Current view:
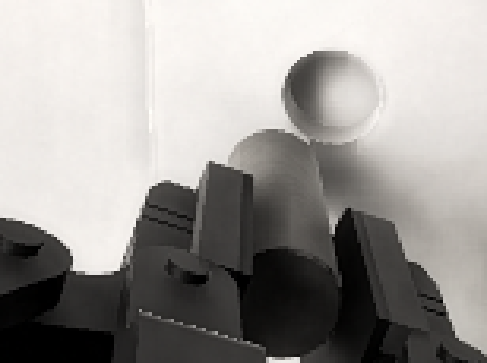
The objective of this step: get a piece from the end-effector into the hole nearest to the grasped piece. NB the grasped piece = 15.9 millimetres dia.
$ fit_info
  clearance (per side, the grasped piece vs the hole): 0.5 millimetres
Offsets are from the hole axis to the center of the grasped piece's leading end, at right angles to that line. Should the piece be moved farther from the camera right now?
No
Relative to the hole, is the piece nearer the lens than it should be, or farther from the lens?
Farther
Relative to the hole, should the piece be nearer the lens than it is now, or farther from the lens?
Nearer
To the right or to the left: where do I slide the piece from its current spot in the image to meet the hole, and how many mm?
To the right, 5.3 mm
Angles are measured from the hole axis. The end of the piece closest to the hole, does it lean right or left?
It leans left.
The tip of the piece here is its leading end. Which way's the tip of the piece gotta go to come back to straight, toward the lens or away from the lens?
Toward
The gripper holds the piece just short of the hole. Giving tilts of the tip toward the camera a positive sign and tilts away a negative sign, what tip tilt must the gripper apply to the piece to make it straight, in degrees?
+7°
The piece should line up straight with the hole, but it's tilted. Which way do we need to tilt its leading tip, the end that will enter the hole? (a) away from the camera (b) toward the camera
b
